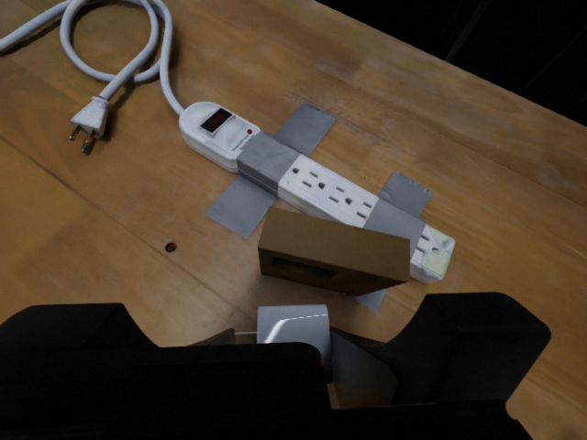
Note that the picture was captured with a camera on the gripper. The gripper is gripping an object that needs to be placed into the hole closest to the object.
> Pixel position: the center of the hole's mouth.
(302, 269)
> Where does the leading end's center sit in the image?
(291, 305)
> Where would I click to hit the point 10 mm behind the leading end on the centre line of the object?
(292, 322)
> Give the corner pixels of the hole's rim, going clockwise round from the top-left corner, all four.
(272, 256), (339, 272), (328, 279), (271, 266)
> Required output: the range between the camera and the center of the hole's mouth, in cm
16.0 cm
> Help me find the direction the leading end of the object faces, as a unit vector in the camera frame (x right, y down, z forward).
[-0.04, -0.92, 0.40]
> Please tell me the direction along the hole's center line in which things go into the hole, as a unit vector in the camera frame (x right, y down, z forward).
[0.20, -0.89, 0.41]
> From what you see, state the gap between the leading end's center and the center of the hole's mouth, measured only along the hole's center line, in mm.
23.5
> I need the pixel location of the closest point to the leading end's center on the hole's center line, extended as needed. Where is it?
(295, 305)
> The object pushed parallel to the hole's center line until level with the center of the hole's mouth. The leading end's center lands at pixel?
(298, 270)
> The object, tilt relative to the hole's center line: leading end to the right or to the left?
left
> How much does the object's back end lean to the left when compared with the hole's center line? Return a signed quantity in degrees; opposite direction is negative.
-14
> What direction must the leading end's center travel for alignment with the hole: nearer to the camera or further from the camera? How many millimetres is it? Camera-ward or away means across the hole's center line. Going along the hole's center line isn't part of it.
Can't tell exactly from this view: probably between 16.0 mm nearer and 3.0 mm nearer. A closer look or another angle would help.
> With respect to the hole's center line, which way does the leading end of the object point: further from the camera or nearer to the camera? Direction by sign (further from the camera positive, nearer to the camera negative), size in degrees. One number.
-1
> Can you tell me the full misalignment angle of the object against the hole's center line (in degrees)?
14
